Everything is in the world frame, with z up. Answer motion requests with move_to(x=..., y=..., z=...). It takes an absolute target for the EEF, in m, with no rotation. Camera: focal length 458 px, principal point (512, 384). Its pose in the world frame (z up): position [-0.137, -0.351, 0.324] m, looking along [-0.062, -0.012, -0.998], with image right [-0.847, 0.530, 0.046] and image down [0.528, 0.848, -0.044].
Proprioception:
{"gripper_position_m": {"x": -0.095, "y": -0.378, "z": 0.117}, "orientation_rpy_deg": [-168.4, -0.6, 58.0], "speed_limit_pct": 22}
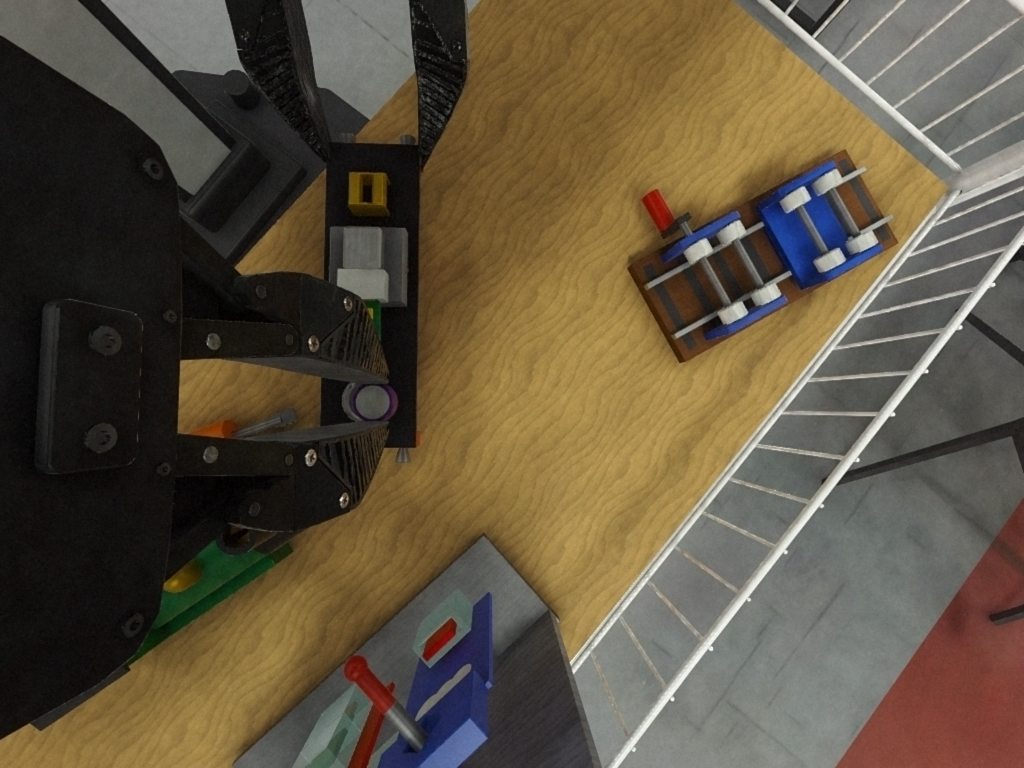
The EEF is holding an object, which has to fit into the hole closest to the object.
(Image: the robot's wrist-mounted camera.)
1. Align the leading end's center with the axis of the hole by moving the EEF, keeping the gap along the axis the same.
move_to(x=-0.087, y=-0.384, z=0.117)

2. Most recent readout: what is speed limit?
22%

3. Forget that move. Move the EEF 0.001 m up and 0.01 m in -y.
move_to(x=-0.095, y=-0.388, z=0.118)
